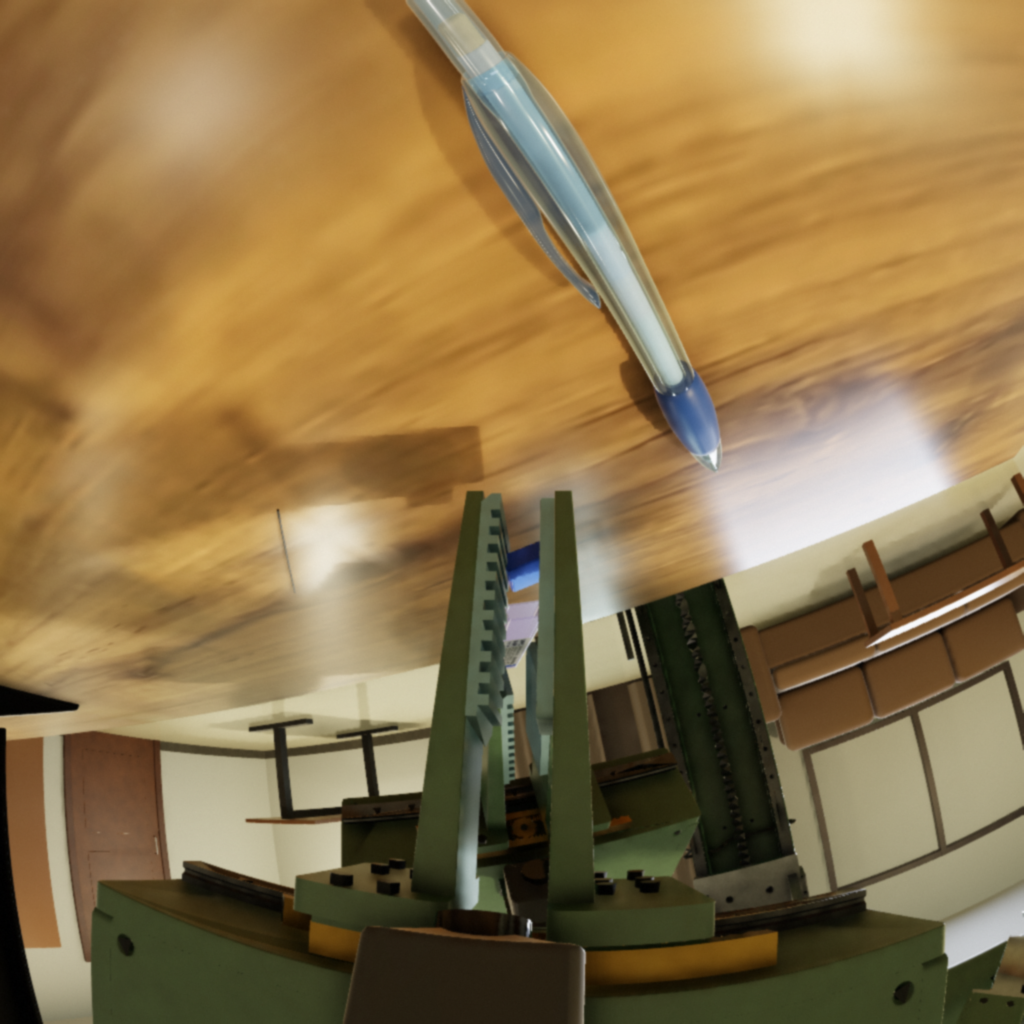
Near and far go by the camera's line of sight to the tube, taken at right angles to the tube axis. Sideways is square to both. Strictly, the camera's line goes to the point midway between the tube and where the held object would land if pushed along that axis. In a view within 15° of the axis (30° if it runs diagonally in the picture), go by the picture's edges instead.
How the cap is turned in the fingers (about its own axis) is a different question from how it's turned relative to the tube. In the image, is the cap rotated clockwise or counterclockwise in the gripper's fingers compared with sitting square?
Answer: counterclockwise
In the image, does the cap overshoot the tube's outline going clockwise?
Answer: No.
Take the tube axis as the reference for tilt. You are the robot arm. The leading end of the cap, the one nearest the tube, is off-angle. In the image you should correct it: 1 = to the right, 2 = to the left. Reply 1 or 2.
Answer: 2
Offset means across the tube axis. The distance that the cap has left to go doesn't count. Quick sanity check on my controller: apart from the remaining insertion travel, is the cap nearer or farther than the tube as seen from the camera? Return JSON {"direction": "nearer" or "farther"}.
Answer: {"direction": "farther"}
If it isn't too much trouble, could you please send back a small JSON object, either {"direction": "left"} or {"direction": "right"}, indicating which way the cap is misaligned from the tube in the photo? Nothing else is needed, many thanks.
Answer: {"direction": "left"}
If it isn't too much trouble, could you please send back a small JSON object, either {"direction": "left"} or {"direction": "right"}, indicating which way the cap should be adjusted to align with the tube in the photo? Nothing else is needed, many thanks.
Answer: {"direction": "right"}
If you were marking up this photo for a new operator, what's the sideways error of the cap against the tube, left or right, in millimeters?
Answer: Left, 2.4 mm
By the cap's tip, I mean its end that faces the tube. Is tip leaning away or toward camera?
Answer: toward
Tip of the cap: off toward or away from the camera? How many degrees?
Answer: Toward, 4°
